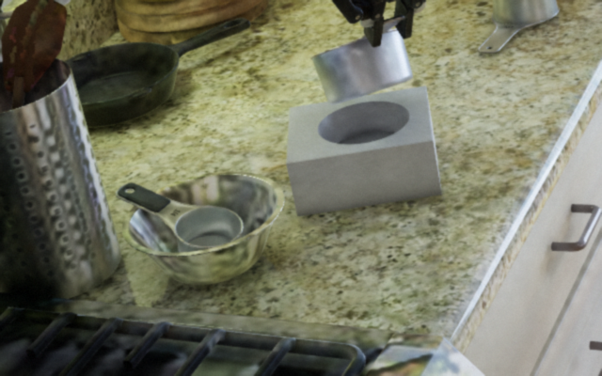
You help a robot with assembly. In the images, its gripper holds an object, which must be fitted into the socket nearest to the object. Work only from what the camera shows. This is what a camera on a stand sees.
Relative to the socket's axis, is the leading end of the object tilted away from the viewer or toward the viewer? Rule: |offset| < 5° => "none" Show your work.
If it were straight, the object would be seen about 65° from end-on
It's seen about 91° from end-on
Its tail end leans 91 - 65 = 26° away from the viewer, so its leading end points toward the viewer
Answer: Toward
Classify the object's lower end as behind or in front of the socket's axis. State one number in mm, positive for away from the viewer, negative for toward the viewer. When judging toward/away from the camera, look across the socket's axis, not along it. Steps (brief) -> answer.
Leading end at (371, 92), socket at (363, 122)
Gap along the axis ≈ 21.9 mm
Pushed straight in, it lands at (375, 113)
Its miss has a component of 6.3 px away from the viewer
Scale that way ≈ 0.48 px/mm
Offset = 6.3 / 0.48 = 13.1 mm
Answer: 13.1
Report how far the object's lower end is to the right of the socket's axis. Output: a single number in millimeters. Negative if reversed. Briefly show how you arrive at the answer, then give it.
Leading end at (371, 92), socket at (363, 122)
Gap along the axis ≈ 21.9 mm
Pushed straight in, it lands at (375, 113)
Its miss has a component of 13.2 px to the right
Scale that way ≈ 1.1 px/mm
Offset = 13.2 / 1.1 = 12.0 mm
Answer: 12.0
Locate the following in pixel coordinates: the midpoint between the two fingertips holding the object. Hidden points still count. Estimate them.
(387, 35)
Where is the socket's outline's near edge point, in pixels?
(367, 142)
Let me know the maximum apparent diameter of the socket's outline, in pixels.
93 px
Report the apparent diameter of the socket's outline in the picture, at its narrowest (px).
40 px
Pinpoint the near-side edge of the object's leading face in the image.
(368, 91)
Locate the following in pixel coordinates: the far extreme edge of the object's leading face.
(374, 92)
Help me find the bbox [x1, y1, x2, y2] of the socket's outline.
[317, 101, 409, 144]
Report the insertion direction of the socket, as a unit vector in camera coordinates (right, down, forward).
[0.18, 0.87, 0.46]
